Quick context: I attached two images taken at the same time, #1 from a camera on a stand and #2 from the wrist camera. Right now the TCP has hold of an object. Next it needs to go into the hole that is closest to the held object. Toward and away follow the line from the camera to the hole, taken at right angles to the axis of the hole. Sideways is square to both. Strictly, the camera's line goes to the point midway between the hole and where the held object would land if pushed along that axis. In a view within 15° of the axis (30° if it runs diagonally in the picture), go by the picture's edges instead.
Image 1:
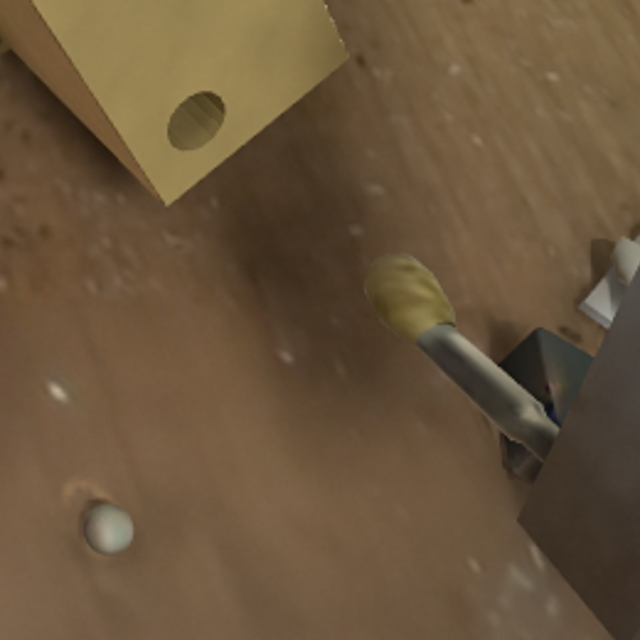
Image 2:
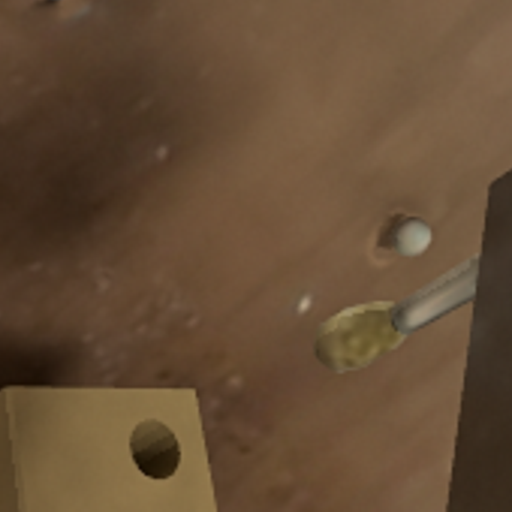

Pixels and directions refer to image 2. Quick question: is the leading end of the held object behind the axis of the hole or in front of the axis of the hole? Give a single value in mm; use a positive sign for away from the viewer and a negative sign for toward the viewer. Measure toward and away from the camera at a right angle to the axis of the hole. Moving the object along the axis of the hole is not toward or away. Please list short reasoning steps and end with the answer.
Image 2: leading end at (323, 354), hole at (155, 449)
Image 1: leading end at (375, 267), hole at (196, 121)
Let g be the gap along the axis, d the offset away from image 2's camera, and s the offset downward in image 2
s ≈ 0.2 mm
In image 2 it looks 17.9 mm out along the axis: 0.69 g + 0.73 d = 17.9
In image 1 it looks -1.5 mm across the axis (down is positive): 0.98 d + 0.19 s = -1.5
Solving: g = 27.6 mm, d = -1.6 mm
Answer: -1.6
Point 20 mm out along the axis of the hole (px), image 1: (315, 233)
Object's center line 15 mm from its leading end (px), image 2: (430, 292)
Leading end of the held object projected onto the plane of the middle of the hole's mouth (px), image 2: (146, 457)
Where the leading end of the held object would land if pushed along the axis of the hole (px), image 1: (204, 107)
